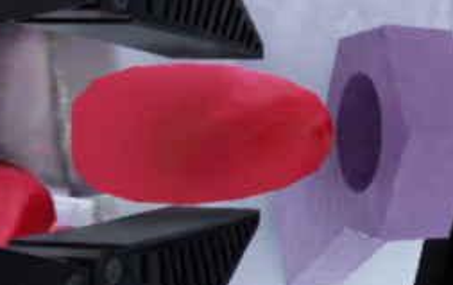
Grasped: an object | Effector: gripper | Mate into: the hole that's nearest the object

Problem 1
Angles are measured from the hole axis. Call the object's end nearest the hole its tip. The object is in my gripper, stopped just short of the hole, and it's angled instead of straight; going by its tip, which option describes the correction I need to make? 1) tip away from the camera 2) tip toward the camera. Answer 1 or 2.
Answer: 1
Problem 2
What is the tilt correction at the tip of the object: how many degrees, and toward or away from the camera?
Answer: 6° away from the camera
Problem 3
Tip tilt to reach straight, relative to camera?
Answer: 6° away from the camera.
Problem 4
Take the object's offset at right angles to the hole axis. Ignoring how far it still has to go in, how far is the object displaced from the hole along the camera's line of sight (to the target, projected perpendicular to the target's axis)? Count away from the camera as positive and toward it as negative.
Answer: +11.3 mm
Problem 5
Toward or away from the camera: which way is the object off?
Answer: Away from the camera
